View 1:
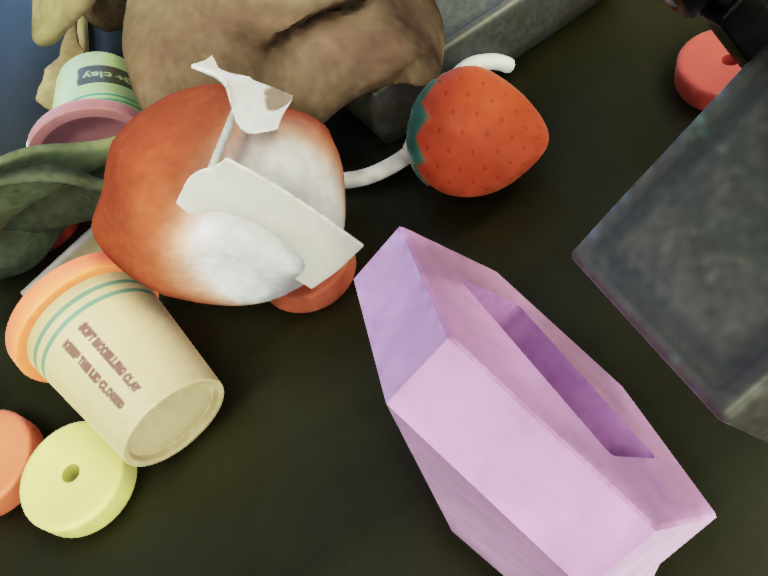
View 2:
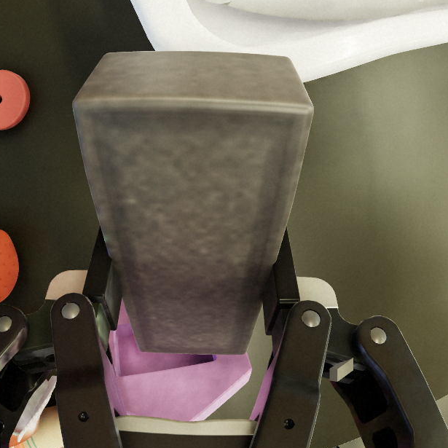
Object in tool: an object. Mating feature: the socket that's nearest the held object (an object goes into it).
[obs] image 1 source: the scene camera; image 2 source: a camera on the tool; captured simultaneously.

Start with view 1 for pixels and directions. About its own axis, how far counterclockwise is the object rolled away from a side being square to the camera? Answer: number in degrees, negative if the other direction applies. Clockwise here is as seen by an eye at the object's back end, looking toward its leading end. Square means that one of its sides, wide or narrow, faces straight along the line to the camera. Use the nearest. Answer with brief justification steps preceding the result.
Across its leading end, its midline runs from (599, 276) to (753, 440)
Square to the camera, that would run from (579, 267) to (766, 439)
So it's rolled about 29° clockwise
=> -29
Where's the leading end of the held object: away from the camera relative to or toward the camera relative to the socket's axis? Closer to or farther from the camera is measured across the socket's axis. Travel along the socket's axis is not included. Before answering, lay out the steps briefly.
View 1: leading end at (667, 349), socket at (556, 367)
View 2: leading end at (193, 328), socket at (162, 343)
Let g be the gap along the axis, d the offset away from view 1's camera, and s the offset downward in view 1
s ≈ 13.4 mm
In view 1 it looks 18.7 mm out along the axis: 0.98 g + 0.2 d - 0.01 s = 18.7
In view 2 it looks 4.7 mm out along the axis: 0.46 g + 0.85 d + 0.26 s = 4.7
Solving: g = 21.3 mm, d = -10.1 mm
=> Toward
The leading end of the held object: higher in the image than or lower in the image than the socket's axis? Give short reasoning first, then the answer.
Leading end at (667, 349), socket at (556, 367)
Gap along the axis ≈ 21.3 mm
Pushed straight in, it lands at (593, 418)
Its miss has a component of 62.3 px down in the image
Scale that way ≈ 4.64 px/mm
Offset = 62.3 / 4.64 = 13.4 mm
=> Lower
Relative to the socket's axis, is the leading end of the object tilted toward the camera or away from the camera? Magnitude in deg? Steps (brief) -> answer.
If it were straight, the object would be seen about 85° from end-on
It's seen about 82° from end-on
Its back end leans 85 - 82 = 3° toward the camera, so its leading end points away from the camera
=> Away, 3°
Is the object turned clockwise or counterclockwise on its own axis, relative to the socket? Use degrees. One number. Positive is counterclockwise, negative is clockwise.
-13
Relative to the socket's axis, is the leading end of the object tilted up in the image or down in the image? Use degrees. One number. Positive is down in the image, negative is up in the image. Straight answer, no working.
1
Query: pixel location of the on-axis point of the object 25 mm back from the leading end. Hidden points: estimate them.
(761, 260)
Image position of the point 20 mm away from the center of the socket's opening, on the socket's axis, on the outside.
(619, 306)
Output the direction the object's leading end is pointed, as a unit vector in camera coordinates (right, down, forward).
[-0.60, 0.73, 0.33]
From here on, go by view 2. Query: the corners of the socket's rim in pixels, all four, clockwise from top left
(112, 325), (204, 311), (217, 360), (116, 377)
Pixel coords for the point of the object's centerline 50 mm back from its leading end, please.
(193, 267)
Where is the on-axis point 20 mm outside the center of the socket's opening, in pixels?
(159, 324)
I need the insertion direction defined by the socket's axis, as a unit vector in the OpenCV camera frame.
[0.00, 0.71, 0.70]
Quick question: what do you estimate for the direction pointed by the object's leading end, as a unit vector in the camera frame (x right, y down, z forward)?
[-0.02, 0.67, 0.74]
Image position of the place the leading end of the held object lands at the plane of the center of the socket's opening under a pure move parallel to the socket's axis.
(193, 347)
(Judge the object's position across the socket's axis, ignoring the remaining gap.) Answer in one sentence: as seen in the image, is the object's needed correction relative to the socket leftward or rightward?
Its needed correction is leftward.
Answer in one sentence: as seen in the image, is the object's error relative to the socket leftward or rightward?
Its error is rightward.
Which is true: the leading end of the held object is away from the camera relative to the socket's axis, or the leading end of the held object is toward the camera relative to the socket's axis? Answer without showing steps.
Toward
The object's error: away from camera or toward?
Toward the camera.
